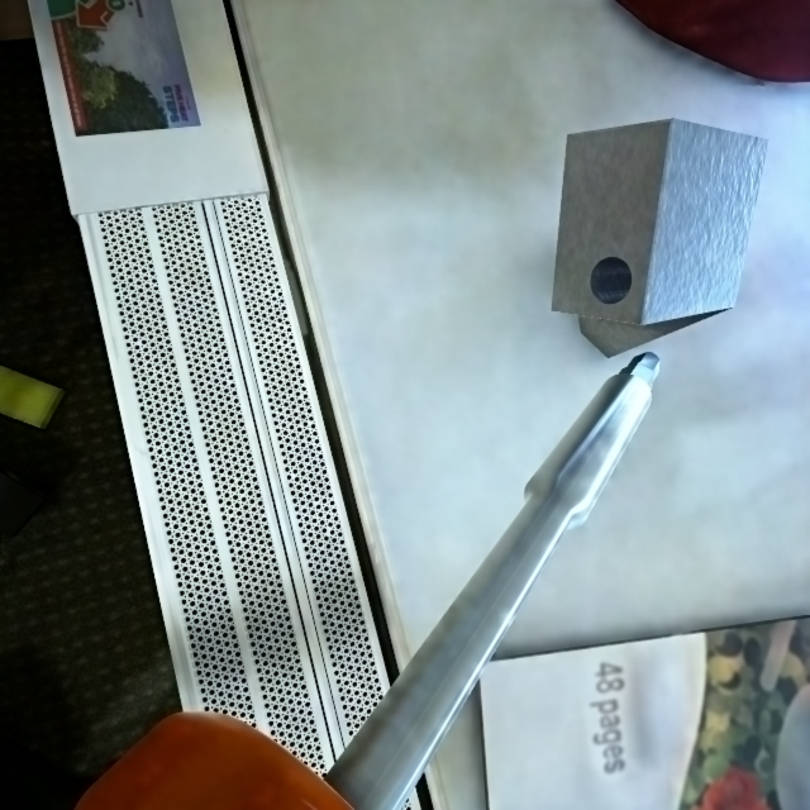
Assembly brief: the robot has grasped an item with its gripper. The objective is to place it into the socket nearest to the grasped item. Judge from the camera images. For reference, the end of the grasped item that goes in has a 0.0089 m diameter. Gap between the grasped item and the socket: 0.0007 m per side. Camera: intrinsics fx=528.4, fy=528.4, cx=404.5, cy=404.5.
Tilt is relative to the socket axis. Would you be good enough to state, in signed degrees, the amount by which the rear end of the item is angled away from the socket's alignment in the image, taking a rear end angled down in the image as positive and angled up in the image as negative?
+13°

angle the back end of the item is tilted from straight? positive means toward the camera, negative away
+15°

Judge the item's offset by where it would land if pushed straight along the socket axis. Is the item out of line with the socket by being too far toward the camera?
Yes

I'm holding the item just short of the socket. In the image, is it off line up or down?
down

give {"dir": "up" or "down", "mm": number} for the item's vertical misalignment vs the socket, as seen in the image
{"dir": "down", "mm": 18.0}

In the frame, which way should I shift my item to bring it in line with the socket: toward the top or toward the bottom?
top
